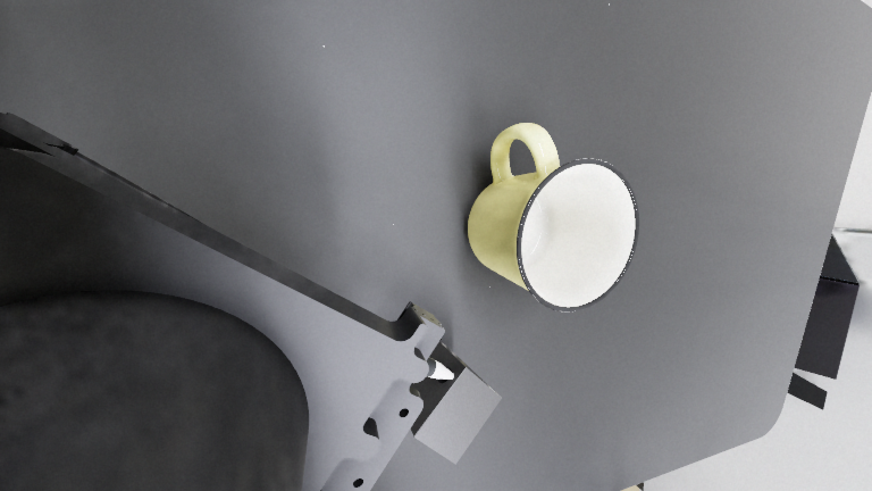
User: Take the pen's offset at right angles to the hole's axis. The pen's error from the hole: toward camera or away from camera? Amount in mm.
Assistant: Toward camera, 9.3 mm.
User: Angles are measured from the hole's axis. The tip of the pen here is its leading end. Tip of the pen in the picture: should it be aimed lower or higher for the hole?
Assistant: lower
